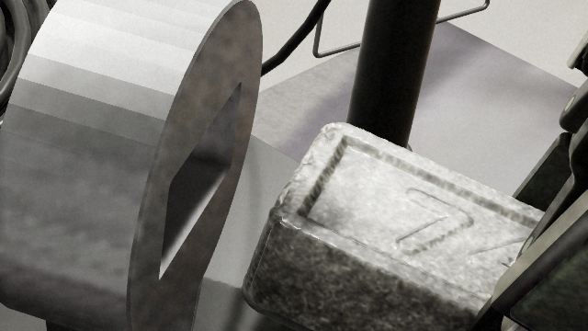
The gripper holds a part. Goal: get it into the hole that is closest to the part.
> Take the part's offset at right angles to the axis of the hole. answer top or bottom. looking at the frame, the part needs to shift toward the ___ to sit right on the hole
top

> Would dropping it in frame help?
No

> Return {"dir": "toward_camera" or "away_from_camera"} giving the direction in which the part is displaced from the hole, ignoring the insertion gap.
{"dir": "away_from_camera"}

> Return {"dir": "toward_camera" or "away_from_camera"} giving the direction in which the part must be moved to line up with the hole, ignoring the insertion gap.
{"dir": "toward_camera"}

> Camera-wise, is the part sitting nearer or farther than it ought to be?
farther

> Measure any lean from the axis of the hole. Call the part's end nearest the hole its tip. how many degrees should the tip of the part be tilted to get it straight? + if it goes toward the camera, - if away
-4°

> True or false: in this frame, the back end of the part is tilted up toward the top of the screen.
False

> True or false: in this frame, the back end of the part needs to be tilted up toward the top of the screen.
True

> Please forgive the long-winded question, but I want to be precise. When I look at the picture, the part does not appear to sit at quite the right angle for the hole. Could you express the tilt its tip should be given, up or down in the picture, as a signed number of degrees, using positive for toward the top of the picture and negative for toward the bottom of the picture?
-7°
